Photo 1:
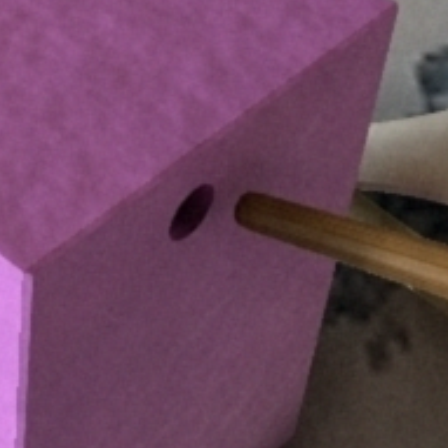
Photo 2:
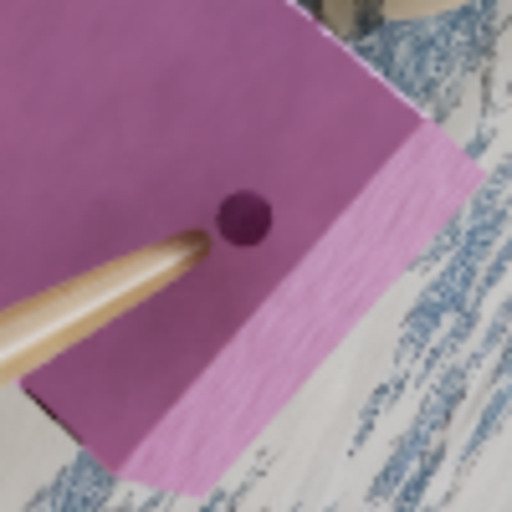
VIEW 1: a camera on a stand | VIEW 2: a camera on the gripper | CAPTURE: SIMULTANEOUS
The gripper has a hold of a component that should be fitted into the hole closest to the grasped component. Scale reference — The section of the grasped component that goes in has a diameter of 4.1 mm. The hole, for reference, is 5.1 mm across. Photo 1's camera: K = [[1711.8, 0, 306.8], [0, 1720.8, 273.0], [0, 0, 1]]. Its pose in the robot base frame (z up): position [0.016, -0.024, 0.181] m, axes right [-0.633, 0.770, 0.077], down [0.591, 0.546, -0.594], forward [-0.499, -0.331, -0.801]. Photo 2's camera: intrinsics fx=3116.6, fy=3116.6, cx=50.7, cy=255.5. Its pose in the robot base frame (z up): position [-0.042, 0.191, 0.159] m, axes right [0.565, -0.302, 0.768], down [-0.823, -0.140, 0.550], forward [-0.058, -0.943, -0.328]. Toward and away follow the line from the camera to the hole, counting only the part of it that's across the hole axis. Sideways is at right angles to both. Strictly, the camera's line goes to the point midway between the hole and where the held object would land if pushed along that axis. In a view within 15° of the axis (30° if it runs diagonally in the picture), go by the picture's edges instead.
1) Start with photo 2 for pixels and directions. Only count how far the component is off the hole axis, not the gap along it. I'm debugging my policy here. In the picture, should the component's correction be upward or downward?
Upward
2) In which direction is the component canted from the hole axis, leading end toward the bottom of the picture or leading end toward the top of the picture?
Up
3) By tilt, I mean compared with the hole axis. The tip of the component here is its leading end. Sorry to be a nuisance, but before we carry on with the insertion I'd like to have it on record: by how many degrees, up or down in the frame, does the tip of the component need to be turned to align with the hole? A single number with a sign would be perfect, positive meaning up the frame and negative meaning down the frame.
-15.1°
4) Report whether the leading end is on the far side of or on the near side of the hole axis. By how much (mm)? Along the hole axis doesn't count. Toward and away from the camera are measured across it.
2 mm to the far side
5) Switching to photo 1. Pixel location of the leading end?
x=240, y=207
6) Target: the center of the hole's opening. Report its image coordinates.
x=191, y=212
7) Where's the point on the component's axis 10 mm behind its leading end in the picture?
x=358, y=243
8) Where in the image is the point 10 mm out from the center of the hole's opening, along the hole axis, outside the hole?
x=293, y=285
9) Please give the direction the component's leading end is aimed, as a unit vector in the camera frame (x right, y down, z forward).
[-0.91, -0.29, 0.31]
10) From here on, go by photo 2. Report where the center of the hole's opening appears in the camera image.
x=244, y=218
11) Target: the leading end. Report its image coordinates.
x=198, y=242
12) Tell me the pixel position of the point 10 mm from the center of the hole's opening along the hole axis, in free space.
x=216, y=201
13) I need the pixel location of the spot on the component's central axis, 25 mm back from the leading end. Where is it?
x=114, y=288
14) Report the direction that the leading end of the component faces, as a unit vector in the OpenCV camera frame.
[0.32, -0.15, 0.94]
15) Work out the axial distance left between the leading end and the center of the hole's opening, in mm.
1
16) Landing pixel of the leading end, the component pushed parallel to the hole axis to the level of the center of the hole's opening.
x=203, y=245
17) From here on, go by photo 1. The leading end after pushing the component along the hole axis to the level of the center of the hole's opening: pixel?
x=225, y=197
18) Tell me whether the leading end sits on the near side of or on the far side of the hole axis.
Far side
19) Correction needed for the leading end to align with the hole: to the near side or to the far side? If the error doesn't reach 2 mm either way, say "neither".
Near side
